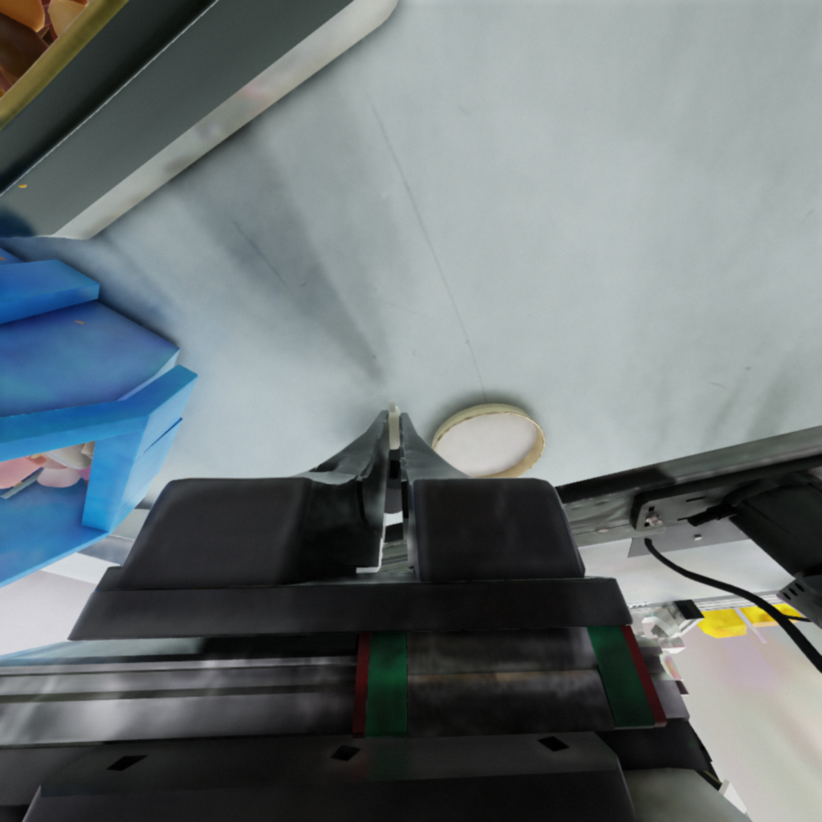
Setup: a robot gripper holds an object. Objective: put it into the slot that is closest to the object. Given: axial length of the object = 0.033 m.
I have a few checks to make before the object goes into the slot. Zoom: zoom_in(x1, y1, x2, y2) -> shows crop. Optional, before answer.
zoom_in(320, 380, 460, 520)
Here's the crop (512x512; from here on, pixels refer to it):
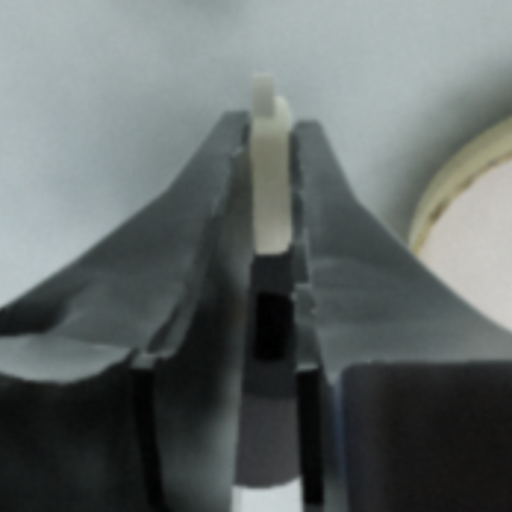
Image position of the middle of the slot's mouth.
(275, 326)
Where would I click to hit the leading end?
(274, 240)
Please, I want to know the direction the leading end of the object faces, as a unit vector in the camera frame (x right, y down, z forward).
[-0.01, 0.86, 0.51]
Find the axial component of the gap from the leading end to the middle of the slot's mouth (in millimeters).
22.0
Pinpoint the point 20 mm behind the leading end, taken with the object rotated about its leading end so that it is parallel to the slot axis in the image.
(289, 156)
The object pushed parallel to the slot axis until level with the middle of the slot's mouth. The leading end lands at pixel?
(259, 318)
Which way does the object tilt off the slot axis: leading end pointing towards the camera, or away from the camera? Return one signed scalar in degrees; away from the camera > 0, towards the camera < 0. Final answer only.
-8
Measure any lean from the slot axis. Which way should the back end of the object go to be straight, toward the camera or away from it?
Toward the camera, by 8°.
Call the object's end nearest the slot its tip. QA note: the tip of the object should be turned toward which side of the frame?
Left
